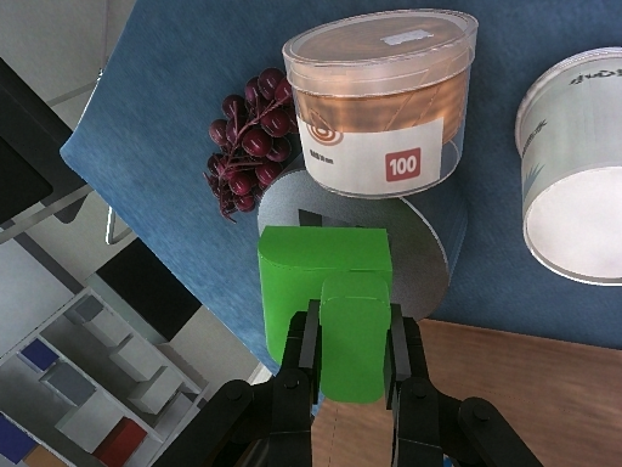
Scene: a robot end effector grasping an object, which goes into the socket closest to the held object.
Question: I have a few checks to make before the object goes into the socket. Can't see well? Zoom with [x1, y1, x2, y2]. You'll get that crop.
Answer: [170, 70, 490, 390]
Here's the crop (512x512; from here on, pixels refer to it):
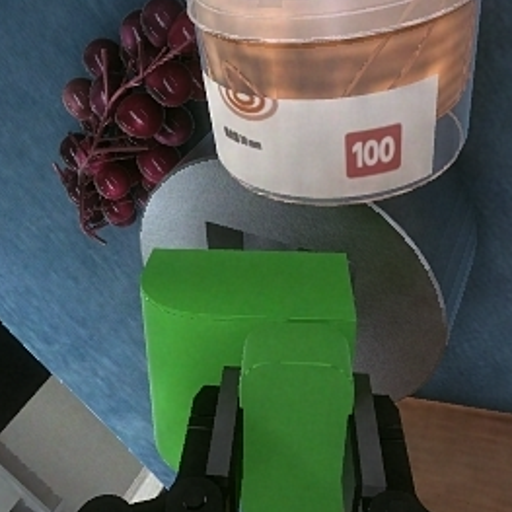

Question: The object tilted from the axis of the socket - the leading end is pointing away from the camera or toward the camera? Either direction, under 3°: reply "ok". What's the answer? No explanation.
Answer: Away

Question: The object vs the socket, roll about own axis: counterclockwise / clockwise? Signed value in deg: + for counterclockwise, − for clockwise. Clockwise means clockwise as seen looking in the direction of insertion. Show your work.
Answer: Across its leading end, its midline runs from (159, 327) to (339, 334)
Matched to the socket, that would run from (159, 324) to (339, 337)
So it's rolled about 2° counterclockwise
So: 2

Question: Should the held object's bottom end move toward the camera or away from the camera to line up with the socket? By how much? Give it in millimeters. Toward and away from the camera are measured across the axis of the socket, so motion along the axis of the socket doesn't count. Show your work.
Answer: Leading end at (248, 330), socket at (276, 299)
Gap along the axis ≈ 40.4 mm
Pushed straight in, it lands at (294, 258)
Its miss has a component of 43.4 px toward the camera
Scale that way ≈ 1.7 px/mm
Offset = 43.4 / 1.7 = 25.5 mm
So: Away, 25.5 mm

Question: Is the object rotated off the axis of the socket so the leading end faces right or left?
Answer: Left

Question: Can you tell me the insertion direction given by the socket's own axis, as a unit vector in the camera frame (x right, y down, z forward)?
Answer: [0.46, -0.61, 0.65]

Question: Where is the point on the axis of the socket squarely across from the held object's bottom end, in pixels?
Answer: (232, 370)

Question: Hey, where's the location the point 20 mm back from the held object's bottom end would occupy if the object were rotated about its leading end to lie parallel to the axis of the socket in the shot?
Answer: (220, 373)
